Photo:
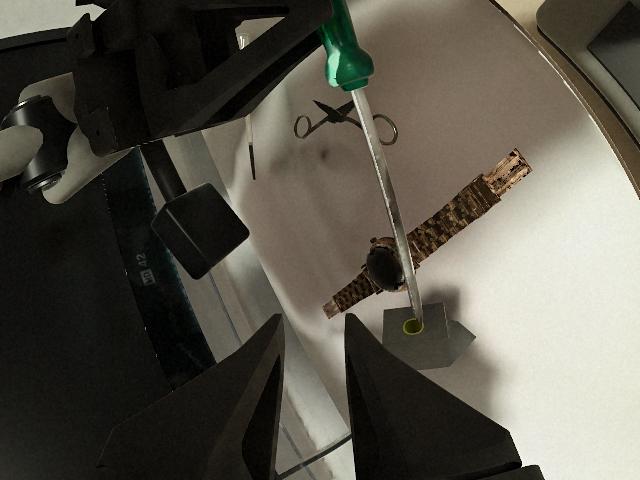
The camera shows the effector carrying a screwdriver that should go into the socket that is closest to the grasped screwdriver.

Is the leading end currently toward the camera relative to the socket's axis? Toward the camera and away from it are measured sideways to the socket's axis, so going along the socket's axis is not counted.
Yes
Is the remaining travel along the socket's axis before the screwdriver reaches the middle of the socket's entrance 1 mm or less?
Yes
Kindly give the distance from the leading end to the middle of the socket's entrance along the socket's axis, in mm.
1 mm
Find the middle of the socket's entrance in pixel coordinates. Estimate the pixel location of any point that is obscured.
(413, 326)
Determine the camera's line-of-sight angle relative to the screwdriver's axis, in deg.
50 degrees
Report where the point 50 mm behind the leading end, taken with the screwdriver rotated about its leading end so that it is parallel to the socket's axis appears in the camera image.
(409, 250)
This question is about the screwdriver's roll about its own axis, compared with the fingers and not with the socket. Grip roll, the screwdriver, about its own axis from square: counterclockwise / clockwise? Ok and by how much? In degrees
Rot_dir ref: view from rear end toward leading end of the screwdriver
Can't tell exactly from this view: probably between 6 degrees clockwise and 25 degrees counterclockwise. A closer look or another angle would help.
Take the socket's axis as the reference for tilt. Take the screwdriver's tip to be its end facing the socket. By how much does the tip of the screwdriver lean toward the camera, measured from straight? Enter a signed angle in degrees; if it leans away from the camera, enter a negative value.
10°
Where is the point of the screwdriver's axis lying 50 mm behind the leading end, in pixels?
(401, 242)
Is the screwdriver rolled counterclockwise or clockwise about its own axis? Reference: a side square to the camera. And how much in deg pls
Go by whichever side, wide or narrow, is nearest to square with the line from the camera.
Hard to tell from this view: somewhere between 13 degrees clockwise and 18 degrees counterclockwise. A closer look or another angle would help.
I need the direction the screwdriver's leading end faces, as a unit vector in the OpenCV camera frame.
[0.32, 0.88, 0.35]
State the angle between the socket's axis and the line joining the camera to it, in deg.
40 degrees
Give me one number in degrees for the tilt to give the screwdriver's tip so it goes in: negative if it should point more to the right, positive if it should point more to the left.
+3°
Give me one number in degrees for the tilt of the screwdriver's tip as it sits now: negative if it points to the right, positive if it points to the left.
-3°
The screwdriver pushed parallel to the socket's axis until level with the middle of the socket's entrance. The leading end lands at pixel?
(421, 326)
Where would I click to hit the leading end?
(420, 326)
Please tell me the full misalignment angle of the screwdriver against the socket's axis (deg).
10 degrees
